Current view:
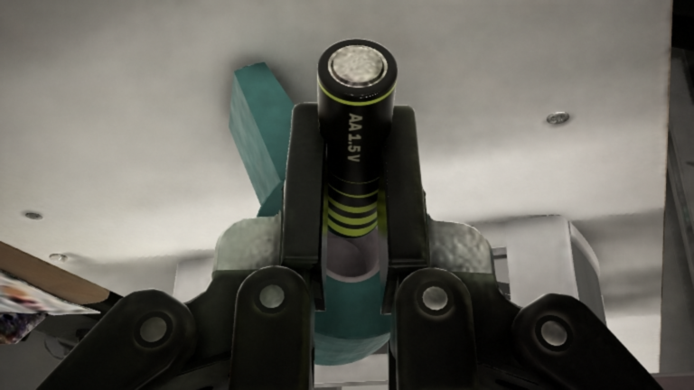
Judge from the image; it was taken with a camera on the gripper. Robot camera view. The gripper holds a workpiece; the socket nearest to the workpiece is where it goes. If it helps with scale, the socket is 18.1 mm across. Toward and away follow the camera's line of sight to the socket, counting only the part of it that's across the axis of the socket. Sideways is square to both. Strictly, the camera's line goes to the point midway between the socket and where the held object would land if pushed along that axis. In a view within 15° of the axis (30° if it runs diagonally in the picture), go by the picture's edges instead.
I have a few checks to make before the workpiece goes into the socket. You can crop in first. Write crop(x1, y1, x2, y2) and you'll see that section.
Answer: crop(190, 20, 520, 350)
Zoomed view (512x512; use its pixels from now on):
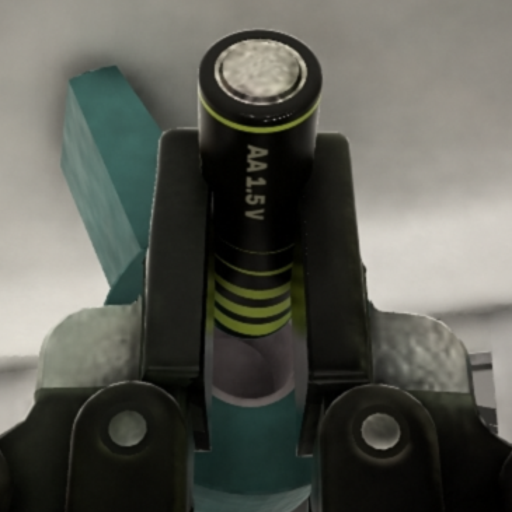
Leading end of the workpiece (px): (248, 305)
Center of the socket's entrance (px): (246, 347)
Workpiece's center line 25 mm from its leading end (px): (253, 207)
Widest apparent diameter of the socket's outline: 108 px
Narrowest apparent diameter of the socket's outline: 97 px
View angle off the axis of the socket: 25°
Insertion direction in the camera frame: [-0.20, 0.43, 0.88]
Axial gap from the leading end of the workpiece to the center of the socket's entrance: 17 mm
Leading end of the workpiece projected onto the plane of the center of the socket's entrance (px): (228, 346)
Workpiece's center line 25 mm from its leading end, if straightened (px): (288, 229)

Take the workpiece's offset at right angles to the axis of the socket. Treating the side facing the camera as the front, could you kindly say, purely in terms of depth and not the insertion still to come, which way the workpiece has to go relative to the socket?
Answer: Toward the back

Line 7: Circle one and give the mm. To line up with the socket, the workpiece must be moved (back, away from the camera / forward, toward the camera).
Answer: Back, away from the camera, 1 mm

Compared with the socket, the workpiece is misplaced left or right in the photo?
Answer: Left

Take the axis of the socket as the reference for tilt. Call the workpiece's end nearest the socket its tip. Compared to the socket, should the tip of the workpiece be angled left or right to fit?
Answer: Left.

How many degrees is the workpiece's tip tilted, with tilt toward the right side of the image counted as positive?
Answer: 13°

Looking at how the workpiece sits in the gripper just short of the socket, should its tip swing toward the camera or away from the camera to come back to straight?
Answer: Its tip should swing 2° away from the camera.

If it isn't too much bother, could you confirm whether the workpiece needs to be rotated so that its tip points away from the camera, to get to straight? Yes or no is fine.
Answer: Yes
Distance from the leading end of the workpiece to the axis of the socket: 3 mm
